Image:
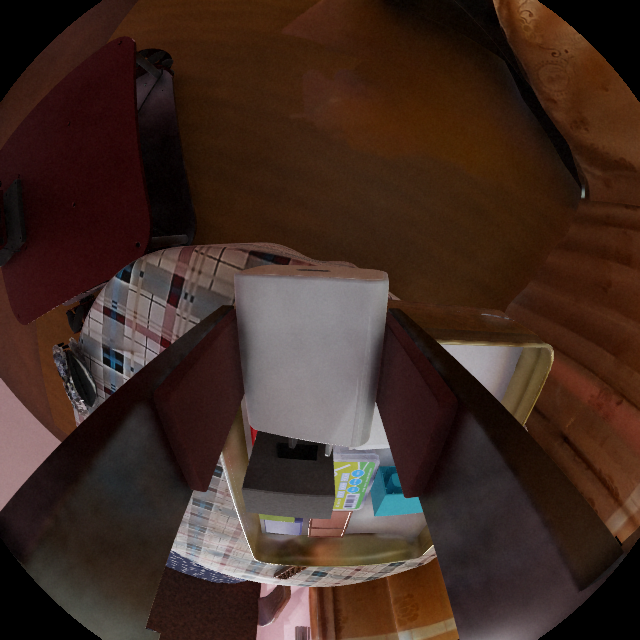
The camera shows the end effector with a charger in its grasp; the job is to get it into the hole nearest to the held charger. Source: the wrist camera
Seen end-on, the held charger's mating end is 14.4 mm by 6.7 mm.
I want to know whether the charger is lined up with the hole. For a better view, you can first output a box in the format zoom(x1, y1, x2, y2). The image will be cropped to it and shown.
zoom(160, 310, 380, 530)
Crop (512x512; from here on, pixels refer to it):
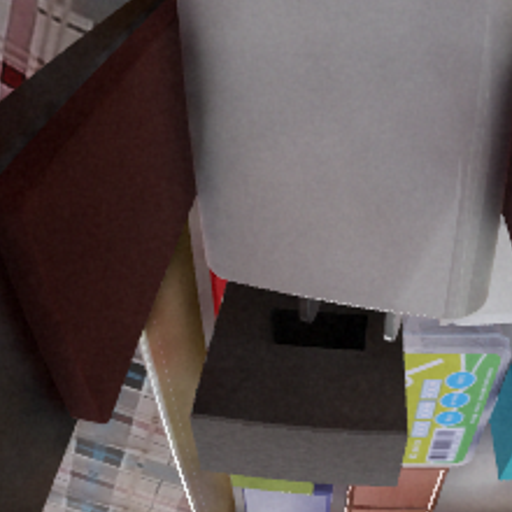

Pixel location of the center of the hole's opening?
(317, 329)

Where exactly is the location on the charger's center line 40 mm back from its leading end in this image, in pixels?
(352, 83)

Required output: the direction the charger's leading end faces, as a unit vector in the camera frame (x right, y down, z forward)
[-0.02, 0.95, 0.31]

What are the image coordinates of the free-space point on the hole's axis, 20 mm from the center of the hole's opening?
(320, 230)

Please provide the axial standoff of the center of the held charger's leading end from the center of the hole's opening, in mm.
3.2 mm

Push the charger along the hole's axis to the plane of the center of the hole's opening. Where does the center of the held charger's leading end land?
(350, 340)

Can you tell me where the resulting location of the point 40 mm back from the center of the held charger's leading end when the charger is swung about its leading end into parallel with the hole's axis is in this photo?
(370, 86)

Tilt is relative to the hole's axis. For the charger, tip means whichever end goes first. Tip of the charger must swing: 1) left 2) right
1

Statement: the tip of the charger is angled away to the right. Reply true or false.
true

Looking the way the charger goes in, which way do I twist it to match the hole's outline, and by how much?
Counterclockwise, 15°

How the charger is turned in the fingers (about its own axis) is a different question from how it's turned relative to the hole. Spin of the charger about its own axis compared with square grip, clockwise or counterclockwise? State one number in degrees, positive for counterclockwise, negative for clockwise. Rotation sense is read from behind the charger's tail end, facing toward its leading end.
-15

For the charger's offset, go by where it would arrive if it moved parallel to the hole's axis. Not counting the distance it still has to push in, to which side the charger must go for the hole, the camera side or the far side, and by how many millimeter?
To the far side, 1.9 mm.

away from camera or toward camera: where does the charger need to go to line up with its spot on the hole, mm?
away from camera, 1.9 mm

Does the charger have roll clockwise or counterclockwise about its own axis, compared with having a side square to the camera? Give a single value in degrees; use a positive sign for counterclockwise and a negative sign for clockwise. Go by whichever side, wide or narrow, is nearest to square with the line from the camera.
-16

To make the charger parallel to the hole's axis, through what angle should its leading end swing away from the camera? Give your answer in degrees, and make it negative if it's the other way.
1

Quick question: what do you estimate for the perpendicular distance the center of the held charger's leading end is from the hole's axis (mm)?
5.5 mm
